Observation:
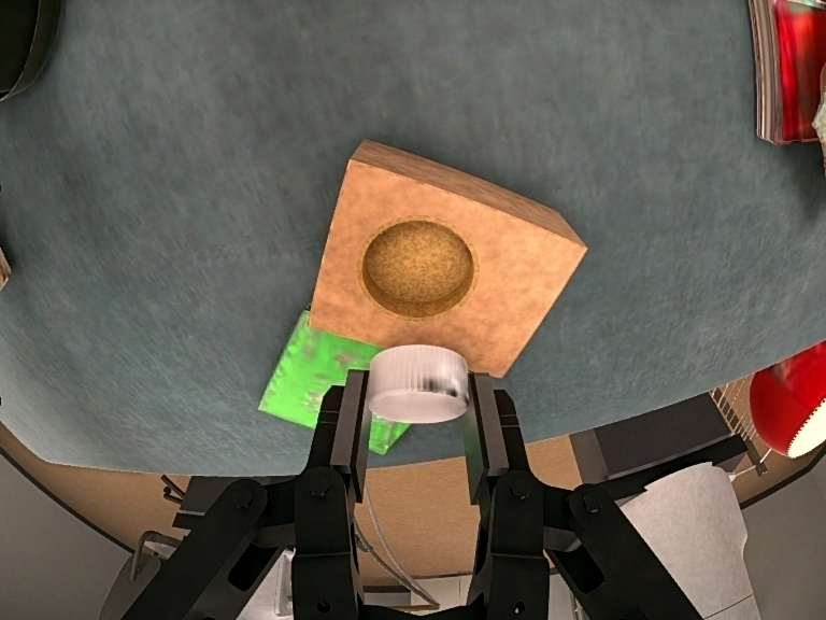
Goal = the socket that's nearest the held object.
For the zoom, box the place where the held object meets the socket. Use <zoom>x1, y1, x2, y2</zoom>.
<zoom>230, 120, 560, 450</zoom>
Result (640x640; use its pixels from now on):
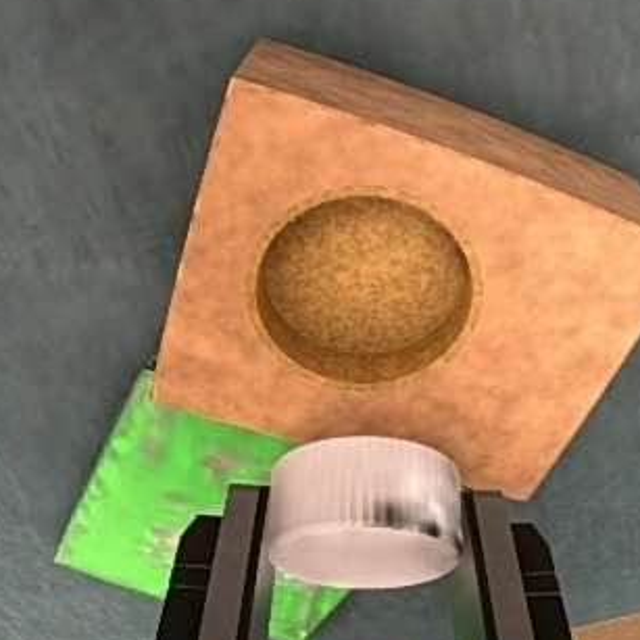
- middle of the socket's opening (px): [364, 296]
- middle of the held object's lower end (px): [365, 474]
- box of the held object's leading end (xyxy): [272, 429, 459, 509]
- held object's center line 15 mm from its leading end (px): [364, 557]
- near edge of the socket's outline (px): [363, 195]
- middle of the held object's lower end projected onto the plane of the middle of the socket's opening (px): [365, 403]
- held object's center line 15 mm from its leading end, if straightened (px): [365, 541]

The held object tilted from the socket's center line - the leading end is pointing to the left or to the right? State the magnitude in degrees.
right, 1°

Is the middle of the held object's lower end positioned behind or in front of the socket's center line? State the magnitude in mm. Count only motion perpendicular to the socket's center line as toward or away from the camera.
behind, 23.5 mm

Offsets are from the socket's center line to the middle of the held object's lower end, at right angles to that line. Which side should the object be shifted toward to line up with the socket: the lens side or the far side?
the lens side

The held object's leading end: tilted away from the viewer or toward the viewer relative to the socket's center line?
toward
